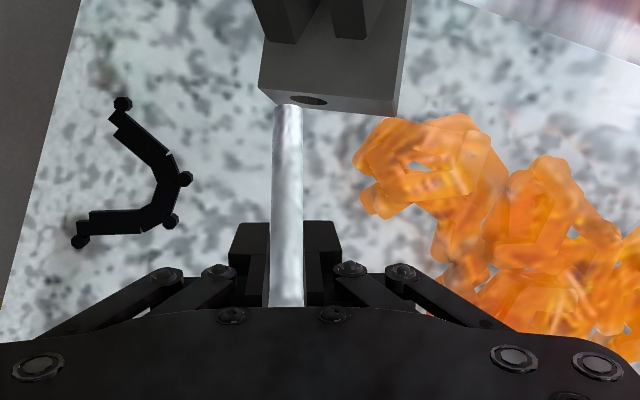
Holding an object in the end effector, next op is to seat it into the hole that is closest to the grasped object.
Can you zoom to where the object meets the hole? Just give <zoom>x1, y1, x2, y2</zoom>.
<zoom>210, 50, 400, 240</zoom>
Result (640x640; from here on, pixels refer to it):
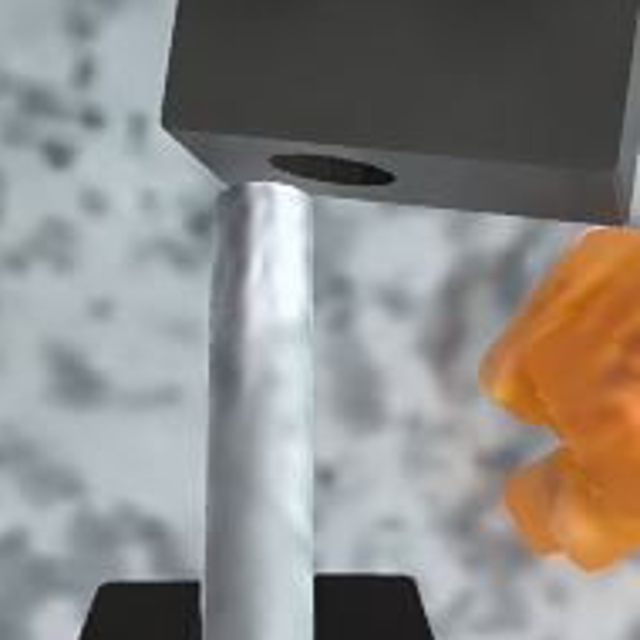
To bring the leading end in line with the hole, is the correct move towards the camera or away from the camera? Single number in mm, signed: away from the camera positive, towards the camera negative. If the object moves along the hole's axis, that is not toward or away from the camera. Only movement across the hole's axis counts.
-0.4
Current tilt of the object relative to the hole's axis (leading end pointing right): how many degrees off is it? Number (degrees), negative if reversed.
-7
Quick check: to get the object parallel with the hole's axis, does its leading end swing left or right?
right
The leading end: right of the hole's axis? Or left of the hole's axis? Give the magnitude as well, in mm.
5.0 mm left
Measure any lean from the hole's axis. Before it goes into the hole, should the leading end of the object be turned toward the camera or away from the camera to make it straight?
toward
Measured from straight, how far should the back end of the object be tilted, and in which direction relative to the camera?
17°, away from the camera
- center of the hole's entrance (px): (331, 170)
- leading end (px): (263, 204)
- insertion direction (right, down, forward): [0.14, -0.99, 0.03]
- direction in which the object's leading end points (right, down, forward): [-0.01, -0.95, 0.30]
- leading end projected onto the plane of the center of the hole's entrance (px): (269, 161)
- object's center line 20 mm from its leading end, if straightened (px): (227, 455)
